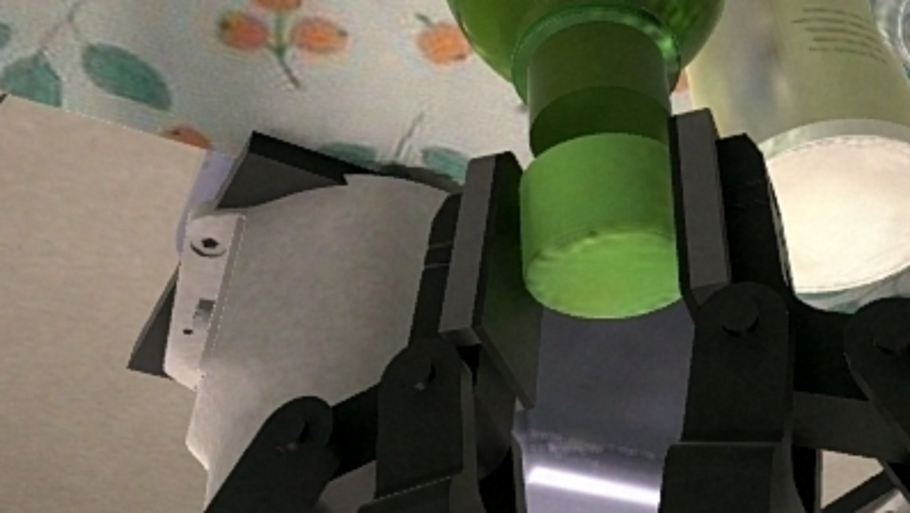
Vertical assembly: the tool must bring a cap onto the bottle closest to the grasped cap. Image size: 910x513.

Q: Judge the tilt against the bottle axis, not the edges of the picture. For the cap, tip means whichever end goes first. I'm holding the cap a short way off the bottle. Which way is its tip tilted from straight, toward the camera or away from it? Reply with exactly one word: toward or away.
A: toward

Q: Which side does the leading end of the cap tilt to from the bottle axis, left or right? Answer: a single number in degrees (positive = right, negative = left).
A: 0
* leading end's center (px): [605, 184]
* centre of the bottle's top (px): [602, 138]
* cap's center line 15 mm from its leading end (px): [612, 262]
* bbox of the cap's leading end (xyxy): [519, 132, 691, 231]
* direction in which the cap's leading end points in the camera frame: [-0.05, -0.75, 0.66]
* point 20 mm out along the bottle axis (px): [609, 228]
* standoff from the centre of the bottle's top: 10.7 mm
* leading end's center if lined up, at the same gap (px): [605, 185]
